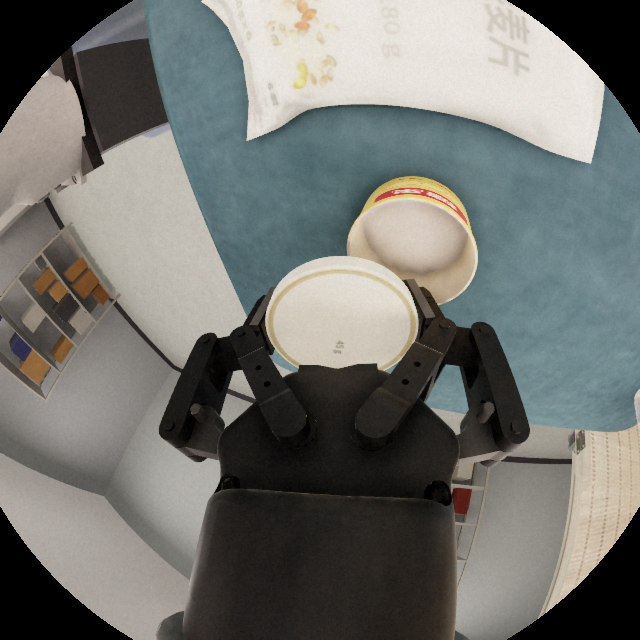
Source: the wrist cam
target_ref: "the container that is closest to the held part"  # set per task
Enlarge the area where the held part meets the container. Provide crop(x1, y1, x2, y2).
crop(180, 90, 500, 410)
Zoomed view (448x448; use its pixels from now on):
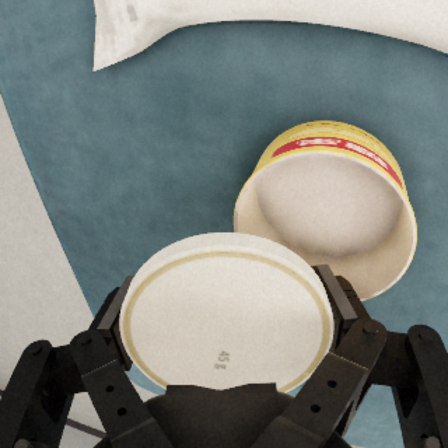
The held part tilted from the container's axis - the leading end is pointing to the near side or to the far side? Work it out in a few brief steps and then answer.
If it were straight, the held part would be seen about 53° from end-on
It's seen about 42° from end-on
Its tail end leans 53 - 42 = 11° to the near side, so its leading end points to the far side
Final answer: far side
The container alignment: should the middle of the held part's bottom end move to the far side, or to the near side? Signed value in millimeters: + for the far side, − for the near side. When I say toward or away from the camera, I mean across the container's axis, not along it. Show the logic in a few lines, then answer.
Leading end at [226, 325], container at [323, 239]
Gap along the axis ≈ 34.5 mm
Pushed straight on, it lands at [249, 264]
Its miss has a component of 45.5 px to the far side
Scale that way ≈ 1.92 px/mm
Offset = 45.5 / 1.92 = 23.7 mm
Final answer: -23.7
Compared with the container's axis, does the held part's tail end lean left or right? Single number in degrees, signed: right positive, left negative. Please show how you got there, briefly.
Leading end at [226, 325]
10 mm back along its center line: [225, 344]
If it were straight, that would be at [218, 346]
The difference has a component of 6.9 px right
At about 2.87 px/mm, that's 6.9 / 2.87 = 2.4 mm
Its tail end leans asin(2.4 / 10) = 14° that way, so its leading end points left
Final answer: 14
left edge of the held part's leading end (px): [125, 311]
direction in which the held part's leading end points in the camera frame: [0.09, -0.66, 0.75]
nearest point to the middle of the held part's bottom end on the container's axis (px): [313, 303]
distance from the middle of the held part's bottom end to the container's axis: 35.1 mm
